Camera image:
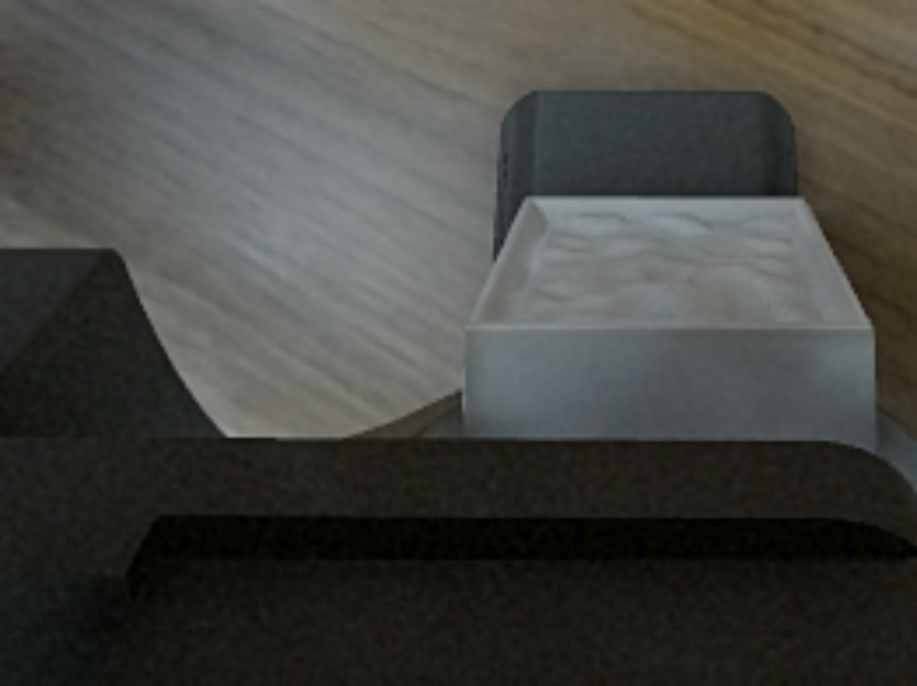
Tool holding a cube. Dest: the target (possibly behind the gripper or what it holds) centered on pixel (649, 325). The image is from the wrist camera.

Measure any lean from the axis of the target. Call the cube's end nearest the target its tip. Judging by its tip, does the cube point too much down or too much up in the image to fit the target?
up
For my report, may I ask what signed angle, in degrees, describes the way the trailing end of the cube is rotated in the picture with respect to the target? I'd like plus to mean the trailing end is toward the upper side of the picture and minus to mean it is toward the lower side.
-17°
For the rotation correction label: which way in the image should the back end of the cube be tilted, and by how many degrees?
Right, 3°
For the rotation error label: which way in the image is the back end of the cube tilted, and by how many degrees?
Left, 3°
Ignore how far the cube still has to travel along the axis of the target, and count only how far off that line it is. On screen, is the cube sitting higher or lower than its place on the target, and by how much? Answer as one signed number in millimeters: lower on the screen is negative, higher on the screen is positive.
-1.7 mm
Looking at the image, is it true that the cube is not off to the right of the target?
No
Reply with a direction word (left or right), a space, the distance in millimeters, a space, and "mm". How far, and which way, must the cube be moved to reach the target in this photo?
left 2.3 mm
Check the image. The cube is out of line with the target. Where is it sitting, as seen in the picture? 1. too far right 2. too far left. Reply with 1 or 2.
1
